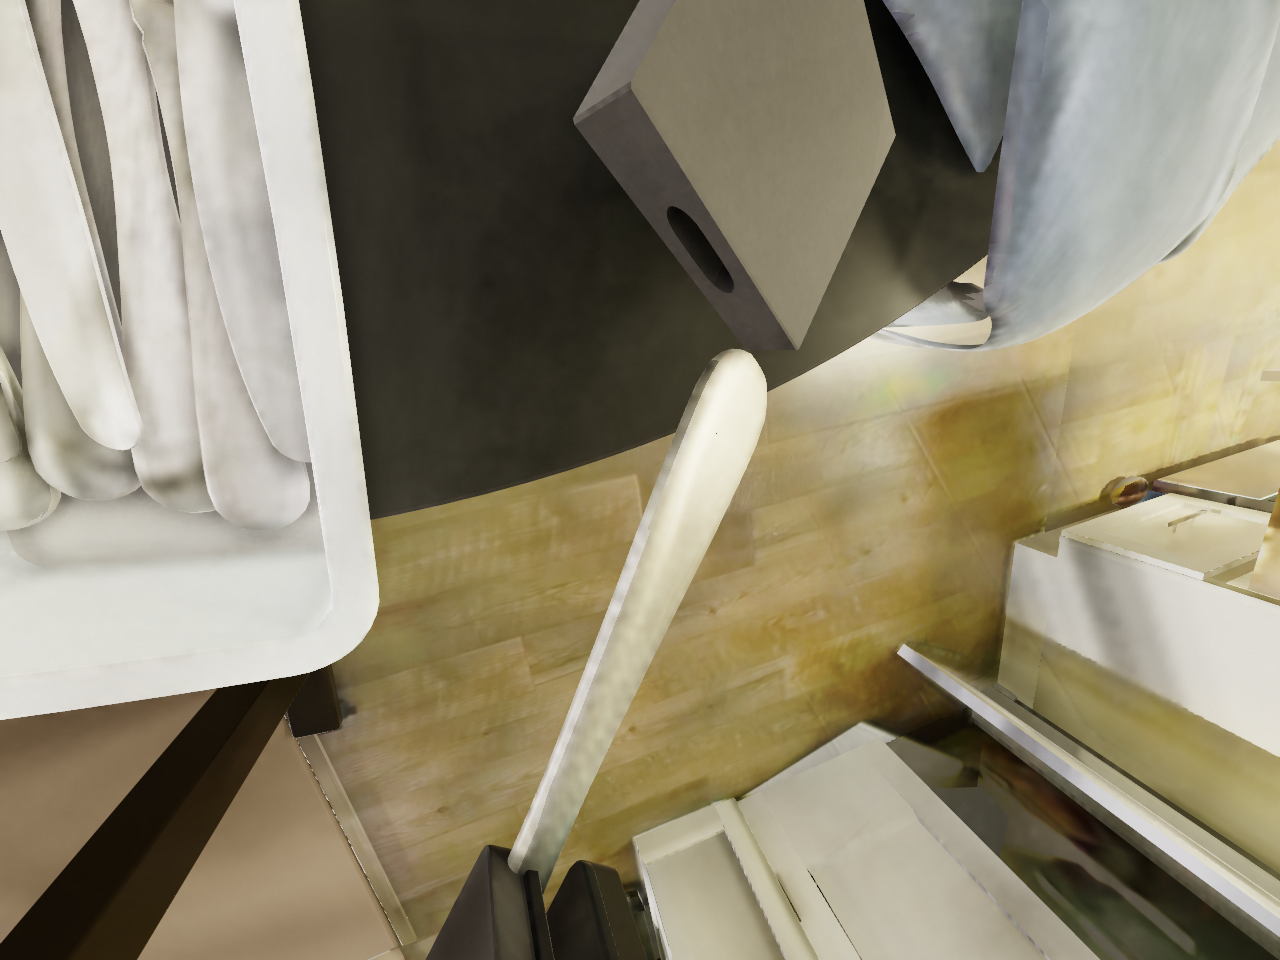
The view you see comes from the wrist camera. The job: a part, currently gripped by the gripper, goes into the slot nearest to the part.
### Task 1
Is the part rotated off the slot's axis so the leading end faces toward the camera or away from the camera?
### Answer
Away
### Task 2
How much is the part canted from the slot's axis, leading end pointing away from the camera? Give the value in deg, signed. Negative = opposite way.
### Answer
6.0
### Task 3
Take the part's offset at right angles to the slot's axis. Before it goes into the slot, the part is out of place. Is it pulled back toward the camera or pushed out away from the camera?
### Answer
Pushed out
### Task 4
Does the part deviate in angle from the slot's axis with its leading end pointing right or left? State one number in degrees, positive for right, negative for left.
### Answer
-0.3
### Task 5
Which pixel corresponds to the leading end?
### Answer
[753, 360]
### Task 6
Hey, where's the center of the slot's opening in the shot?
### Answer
[702, 253]
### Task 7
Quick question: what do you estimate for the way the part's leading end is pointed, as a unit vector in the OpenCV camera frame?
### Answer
[0.42, -0.88, 0.22]
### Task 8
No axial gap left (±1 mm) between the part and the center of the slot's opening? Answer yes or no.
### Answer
No
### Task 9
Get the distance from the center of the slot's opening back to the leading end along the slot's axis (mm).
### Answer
13.9 mm
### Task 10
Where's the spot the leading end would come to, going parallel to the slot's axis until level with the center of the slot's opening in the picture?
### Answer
[782, 298]
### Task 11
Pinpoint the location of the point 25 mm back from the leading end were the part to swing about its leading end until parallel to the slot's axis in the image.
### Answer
[697, 479]
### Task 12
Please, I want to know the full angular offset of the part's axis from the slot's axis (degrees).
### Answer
6.0°
